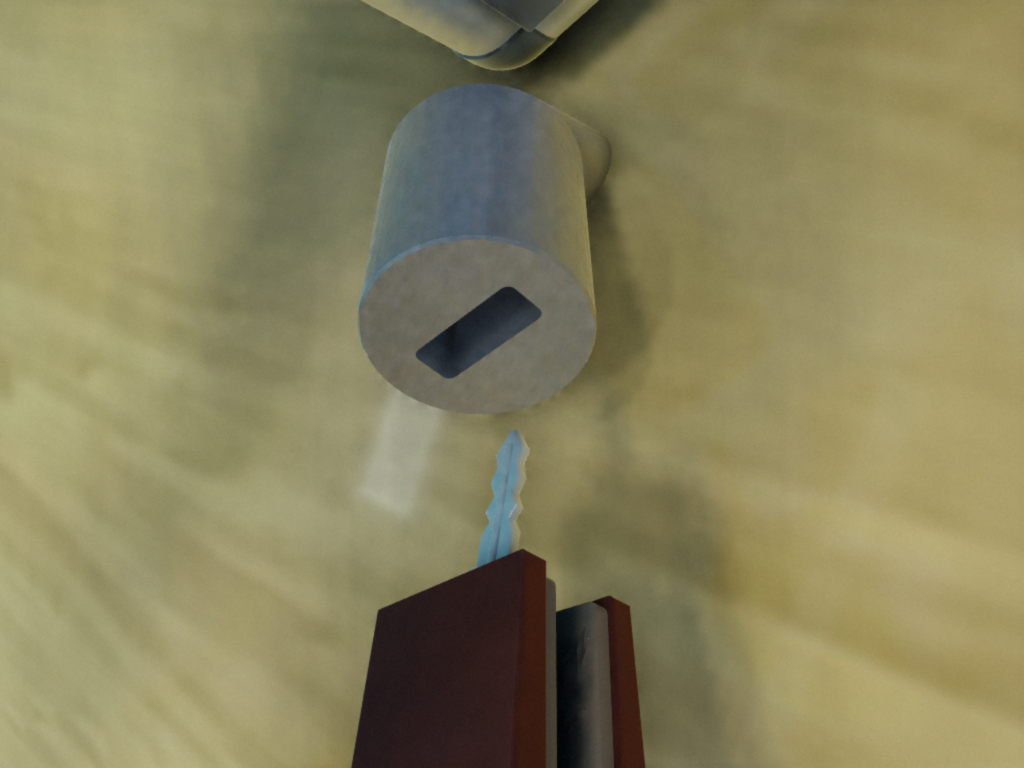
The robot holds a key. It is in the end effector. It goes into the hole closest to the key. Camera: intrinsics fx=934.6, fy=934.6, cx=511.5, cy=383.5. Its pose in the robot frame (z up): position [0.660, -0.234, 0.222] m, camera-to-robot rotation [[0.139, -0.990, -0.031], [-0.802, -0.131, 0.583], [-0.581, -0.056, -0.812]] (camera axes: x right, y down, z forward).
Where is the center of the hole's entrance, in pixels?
[477, 334]
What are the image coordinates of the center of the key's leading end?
[516, 432]
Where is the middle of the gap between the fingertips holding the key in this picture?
[501, 614]
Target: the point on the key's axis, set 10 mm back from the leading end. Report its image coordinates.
[505, 503]
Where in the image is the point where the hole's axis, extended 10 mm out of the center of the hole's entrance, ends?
[474, 390]
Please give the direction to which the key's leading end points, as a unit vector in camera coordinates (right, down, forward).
[0.13, -0.85, 0.52]
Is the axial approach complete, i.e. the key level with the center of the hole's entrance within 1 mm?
No
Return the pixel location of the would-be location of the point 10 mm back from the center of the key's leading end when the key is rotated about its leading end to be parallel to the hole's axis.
[516, 494]
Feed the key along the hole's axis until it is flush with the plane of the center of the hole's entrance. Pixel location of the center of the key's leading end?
[516, 383]
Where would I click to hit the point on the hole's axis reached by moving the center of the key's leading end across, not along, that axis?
[475, 383]
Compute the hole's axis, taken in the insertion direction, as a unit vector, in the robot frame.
[0.68, 0.50, -0.53]
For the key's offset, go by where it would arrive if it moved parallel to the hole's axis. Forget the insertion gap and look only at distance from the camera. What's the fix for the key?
Move it toward the camera.
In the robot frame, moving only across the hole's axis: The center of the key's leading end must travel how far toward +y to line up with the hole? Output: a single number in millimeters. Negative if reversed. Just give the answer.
1.1
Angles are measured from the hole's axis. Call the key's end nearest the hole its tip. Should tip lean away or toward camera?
away
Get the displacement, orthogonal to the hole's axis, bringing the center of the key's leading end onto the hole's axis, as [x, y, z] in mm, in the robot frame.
[5.7, 1.1, 8.4]
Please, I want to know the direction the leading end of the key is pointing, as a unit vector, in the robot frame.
[0.84, 0.30, -0.45]
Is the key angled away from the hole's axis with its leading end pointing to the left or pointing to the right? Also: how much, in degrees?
7° right
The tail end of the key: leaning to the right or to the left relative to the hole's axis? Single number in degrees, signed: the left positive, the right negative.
7
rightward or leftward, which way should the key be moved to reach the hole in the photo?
leftward
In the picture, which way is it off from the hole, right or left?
right
